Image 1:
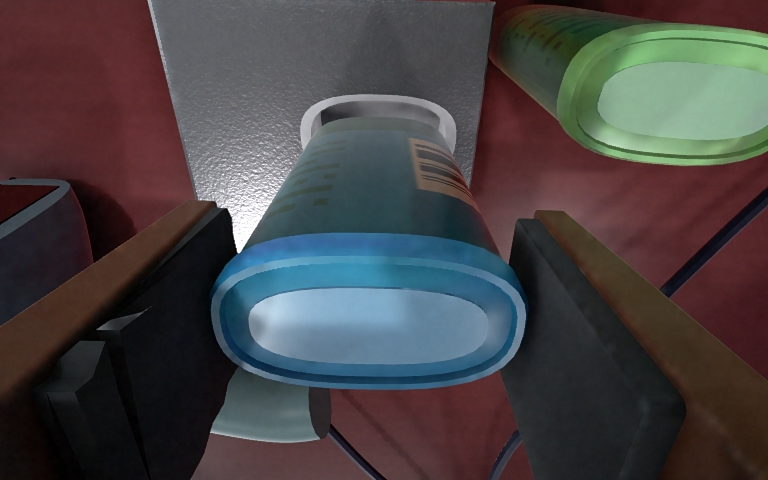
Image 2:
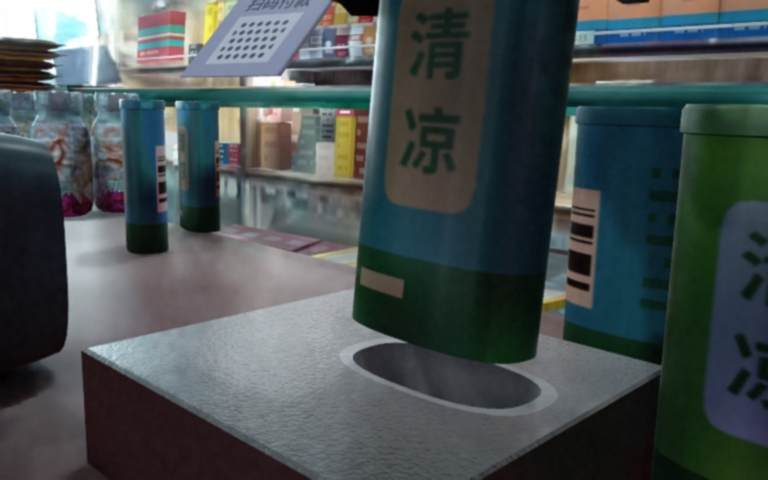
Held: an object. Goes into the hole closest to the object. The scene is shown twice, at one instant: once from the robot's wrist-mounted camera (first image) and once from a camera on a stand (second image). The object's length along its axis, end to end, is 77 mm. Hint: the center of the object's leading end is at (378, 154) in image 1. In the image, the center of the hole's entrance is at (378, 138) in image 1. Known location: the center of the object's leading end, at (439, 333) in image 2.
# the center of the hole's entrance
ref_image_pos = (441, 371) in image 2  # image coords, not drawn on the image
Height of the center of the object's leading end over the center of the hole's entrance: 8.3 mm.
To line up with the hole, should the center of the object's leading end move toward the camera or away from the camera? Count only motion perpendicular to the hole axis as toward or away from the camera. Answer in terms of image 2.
away

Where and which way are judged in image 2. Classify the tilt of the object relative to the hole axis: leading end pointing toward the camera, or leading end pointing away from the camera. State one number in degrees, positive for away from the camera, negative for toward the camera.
-3

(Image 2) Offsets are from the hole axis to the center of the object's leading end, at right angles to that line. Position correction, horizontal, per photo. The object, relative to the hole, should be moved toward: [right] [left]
Right

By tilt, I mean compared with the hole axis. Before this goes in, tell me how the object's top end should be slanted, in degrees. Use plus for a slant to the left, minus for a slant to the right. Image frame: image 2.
+4°
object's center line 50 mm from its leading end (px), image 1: (374, 232)
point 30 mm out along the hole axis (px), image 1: (373, 179)
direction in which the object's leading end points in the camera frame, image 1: [0.00, -0.46, 0.89]
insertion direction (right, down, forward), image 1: [0.03, -0.53, 0.85]
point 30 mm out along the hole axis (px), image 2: (447, 219)
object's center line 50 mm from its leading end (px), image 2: (466, 65)
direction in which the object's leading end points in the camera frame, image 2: [-0.09, 0.99, 0.14]
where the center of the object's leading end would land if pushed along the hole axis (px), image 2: (437, 374)
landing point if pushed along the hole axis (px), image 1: (379, 144)

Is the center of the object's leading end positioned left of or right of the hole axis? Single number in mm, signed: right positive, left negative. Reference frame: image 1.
+1
